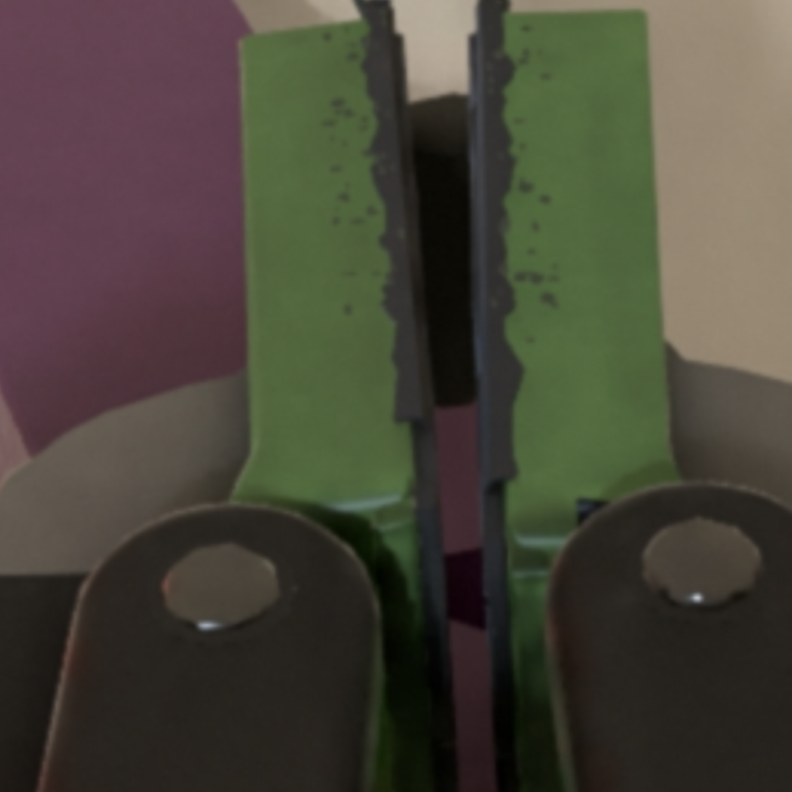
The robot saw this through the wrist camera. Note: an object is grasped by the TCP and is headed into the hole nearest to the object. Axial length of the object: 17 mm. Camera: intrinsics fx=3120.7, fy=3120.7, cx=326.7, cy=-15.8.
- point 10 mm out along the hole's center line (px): (491, 453)

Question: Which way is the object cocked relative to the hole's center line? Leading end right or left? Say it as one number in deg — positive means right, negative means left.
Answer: 0
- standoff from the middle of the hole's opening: 15.7 mm
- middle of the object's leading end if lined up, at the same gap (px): (496, 373)
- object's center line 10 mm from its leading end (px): (450, 230)

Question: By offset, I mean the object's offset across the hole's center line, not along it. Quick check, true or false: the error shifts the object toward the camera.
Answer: True

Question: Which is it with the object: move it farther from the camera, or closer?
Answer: Move it farther from the camera, 1.8 mm.
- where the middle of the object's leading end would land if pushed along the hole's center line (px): (432, 605)
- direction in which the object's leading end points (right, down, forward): [-0.02, 0.90, 0.44]
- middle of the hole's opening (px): (483, 587)
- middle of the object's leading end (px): (443, 391)

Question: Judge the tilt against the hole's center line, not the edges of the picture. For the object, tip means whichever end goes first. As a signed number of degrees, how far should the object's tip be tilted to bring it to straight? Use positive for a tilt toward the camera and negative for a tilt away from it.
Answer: -7°
